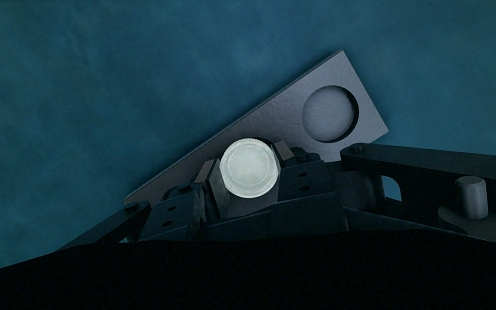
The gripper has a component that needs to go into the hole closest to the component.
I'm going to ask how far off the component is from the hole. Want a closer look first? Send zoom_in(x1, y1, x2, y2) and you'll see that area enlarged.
zoom_in(180, 100, 300, 220)
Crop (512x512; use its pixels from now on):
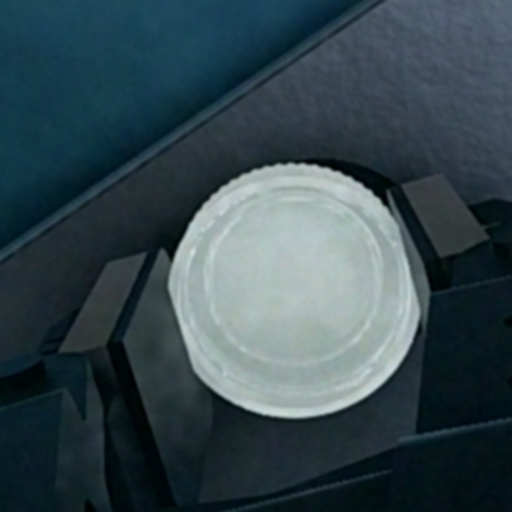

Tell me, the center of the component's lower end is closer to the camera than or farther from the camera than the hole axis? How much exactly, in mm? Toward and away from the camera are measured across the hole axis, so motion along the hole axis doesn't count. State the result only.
0.5 mm closer

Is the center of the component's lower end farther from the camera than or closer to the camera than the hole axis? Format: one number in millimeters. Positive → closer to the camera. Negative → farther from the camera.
0.5
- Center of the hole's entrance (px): (320, 275)
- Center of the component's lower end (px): (293, 274)
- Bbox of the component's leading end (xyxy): [178, 161, 408, 382]
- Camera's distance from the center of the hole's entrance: 15.2 cm
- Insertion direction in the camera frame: [-0.01, -0.25, 0.97]
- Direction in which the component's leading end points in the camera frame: [-0.01, -0.24, 0.97]

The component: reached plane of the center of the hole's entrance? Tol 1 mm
Yes
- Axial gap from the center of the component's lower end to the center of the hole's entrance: 0.7 mm
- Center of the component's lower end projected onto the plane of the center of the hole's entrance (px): (293, 273)
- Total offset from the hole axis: 3.4 mm
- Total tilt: 0.3°
